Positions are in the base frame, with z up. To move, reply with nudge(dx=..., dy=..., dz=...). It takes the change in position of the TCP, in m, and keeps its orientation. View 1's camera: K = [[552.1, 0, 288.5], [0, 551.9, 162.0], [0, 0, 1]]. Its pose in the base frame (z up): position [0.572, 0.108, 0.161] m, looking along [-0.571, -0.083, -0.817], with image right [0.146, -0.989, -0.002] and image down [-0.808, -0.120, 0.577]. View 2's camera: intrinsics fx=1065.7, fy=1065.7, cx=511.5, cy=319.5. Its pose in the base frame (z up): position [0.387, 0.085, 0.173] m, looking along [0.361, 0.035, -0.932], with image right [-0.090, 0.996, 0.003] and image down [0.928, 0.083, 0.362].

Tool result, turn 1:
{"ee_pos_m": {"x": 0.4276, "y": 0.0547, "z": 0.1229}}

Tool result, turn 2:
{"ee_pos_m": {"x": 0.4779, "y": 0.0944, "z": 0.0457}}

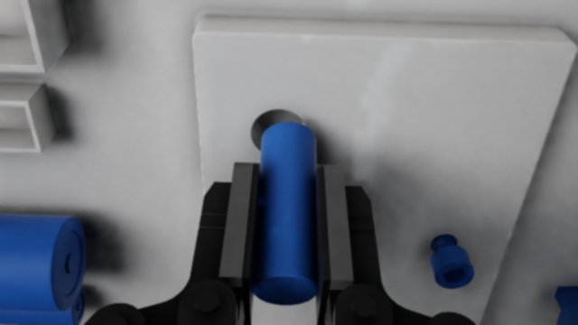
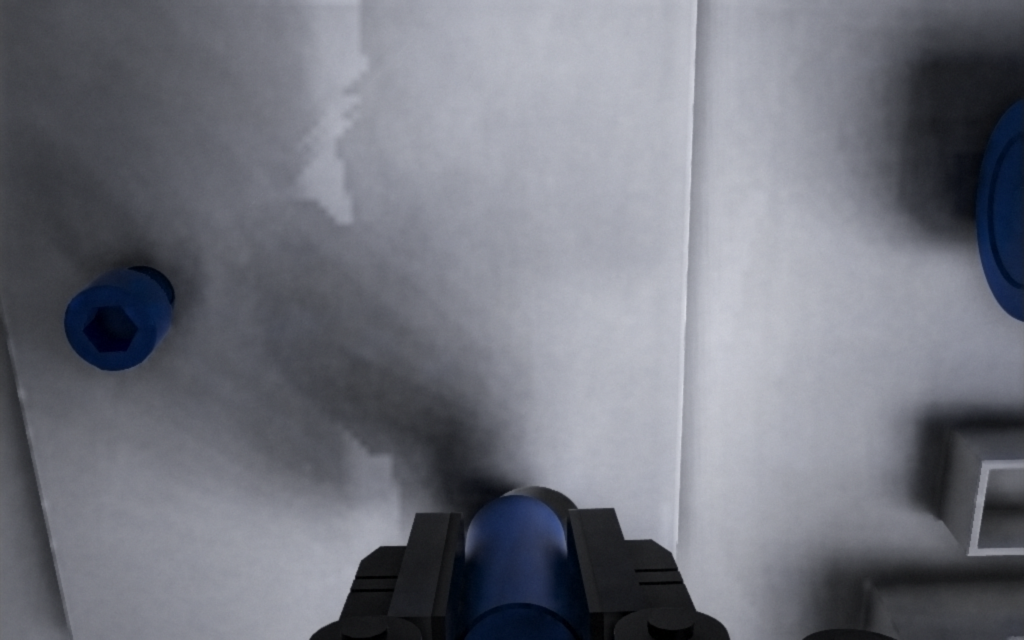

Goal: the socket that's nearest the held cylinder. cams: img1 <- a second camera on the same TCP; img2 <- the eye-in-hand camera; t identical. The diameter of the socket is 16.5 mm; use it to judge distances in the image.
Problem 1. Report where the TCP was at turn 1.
{"x": 0.4276, "y": 0.0547, "z": 0.1229}
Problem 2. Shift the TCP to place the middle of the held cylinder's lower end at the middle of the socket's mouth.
nudge(dx=-0.0004, dy=0.0029, dz=-0.0030)
